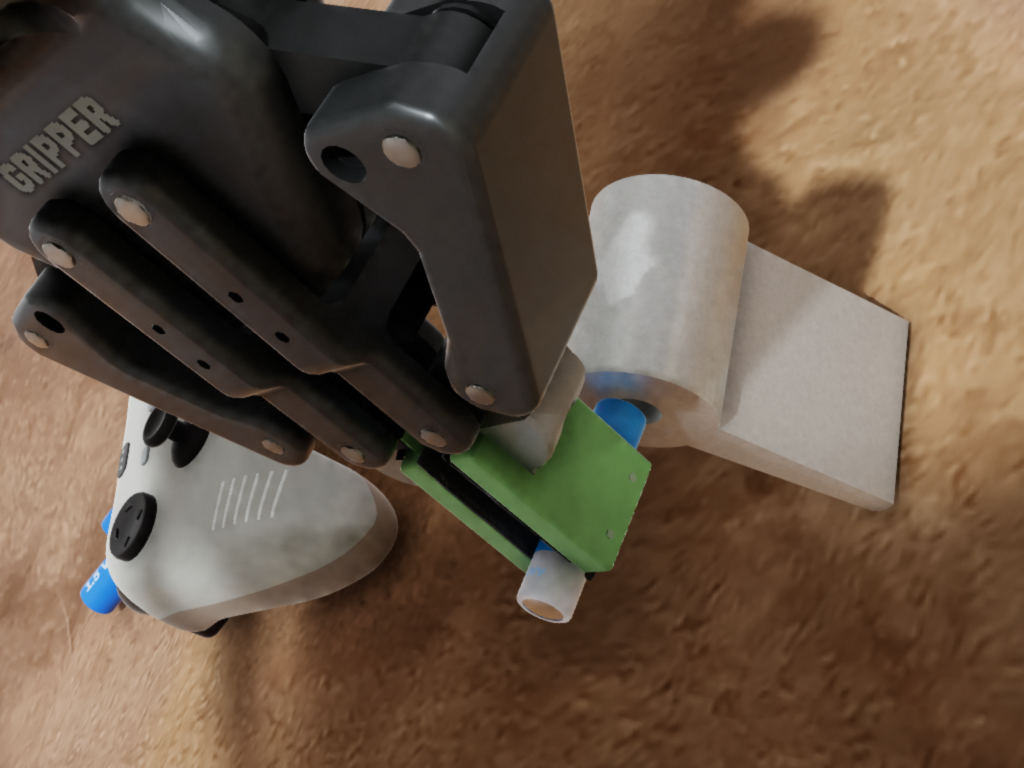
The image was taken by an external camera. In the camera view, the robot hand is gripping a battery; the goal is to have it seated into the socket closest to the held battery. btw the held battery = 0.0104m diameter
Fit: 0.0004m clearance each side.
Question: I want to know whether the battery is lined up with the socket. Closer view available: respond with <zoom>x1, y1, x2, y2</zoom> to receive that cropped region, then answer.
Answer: <zoom>580, 330, 720, 470</zoom>
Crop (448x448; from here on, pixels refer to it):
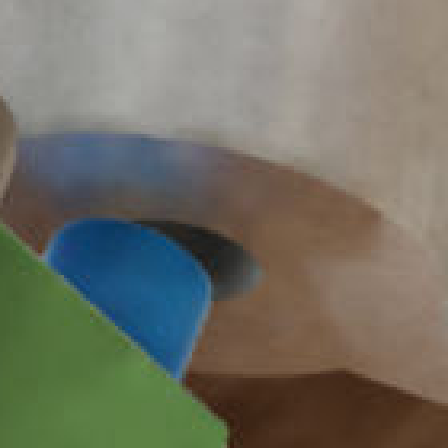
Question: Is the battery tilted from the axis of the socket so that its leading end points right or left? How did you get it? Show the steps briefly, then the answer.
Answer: Leading end at (139, 250)
10 mm back along its center line: (84, 385)
If it were straight, that would be at (110, 399)
The difference has a component of 27.7 px left
At about 16.88 px/mm, that's 27.7 / 16.88 = 1.6 mm
Its tail end leans asin(1.6 / 10) = 9° that way, so its leading end points right
Answer: Right
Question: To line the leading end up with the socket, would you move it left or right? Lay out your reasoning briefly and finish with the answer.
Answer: Leading end at (139, 250), socket at (172, 260)
Gap along the axis ≈ 1.5 mm
Pushed straight in, it lands at (143, 228)
Its miss has a component of 34.9 px left
Scale that way ≈ 16.42 px/mm
Offset = 34.9 / 16.42 = 2.1 mm
Answer: Right
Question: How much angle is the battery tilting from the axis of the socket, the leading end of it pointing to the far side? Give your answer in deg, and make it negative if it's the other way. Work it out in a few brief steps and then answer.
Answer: If it were straight, the battery would be seen about 65° from end-on
It's seen about 60° from end-on
Its tail end leans 65 - 60 = 5° to the near side, so its leading end points to the far side
Answer: 5
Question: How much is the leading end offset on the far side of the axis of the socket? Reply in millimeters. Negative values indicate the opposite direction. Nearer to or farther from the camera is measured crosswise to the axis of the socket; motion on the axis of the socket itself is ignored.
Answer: -3.9
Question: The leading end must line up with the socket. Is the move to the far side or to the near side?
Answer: Far side
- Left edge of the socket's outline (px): (83, 244)
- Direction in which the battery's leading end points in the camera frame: [0.37, -0.80, 0.48]
